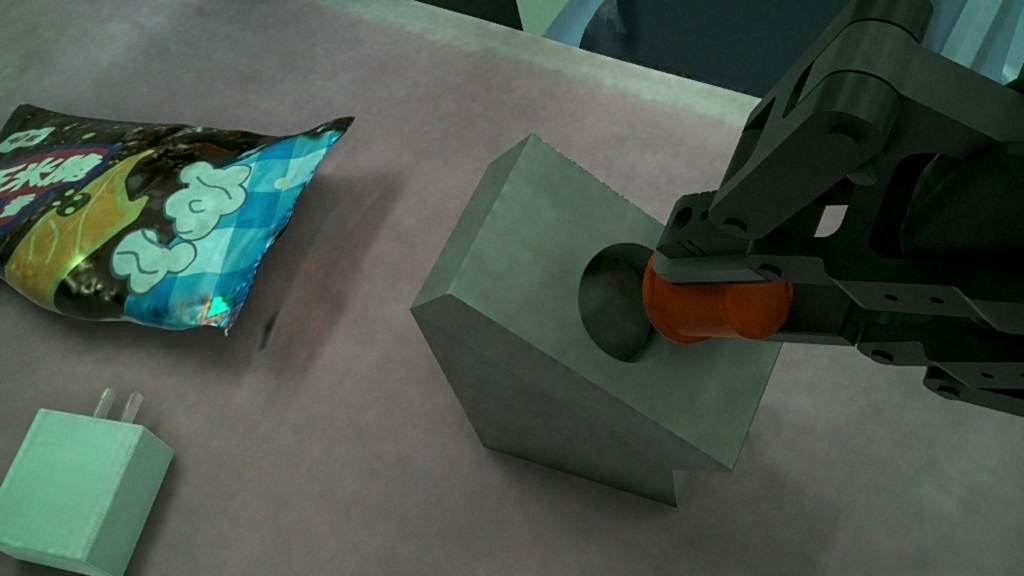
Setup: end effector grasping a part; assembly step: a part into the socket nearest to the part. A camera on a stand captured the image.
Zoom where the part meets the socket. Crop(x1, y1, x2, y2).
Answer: crop(530, 160, 810, 440)
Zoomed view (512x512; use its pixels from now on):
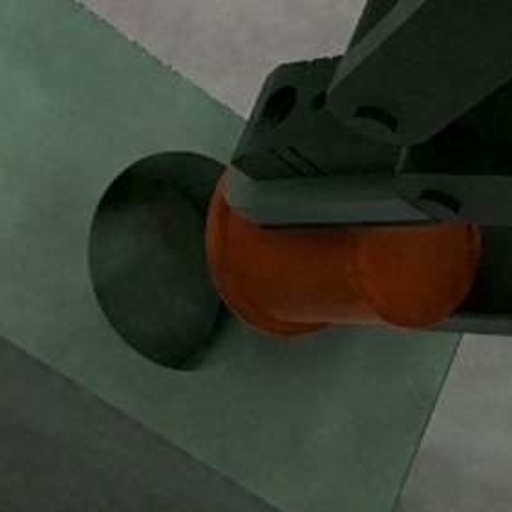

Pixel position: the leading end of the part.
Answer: (290, 232)

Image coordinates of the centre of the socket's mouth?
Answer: (187, 260)

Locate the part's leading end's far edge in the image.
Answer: (372, 210)

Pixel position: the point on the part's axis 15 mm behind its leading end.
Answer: (355, 240)

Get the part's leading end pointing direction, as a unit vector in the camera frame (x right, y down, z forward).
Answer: [-0.44, -0.08, 0.89]

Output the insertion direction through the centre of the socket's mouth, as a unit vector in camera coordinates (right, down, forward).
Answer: [-0.40, 0.15, 0.91]

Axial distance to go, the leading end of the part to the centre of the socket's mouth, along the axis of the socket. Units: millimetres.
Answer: 5.4 mm

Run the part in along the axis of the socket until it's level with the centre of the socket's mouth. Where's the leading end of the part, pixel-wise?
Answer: (270, 237)

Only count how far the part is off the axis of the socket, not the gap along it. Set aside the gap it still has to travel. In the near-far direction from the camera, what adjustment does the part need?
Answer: Move it nearer the camera.

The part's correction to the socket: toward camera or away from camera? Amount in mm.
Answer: Toward camera, 15.3 mm.

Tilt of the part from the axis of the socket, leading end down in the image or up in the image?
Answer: up
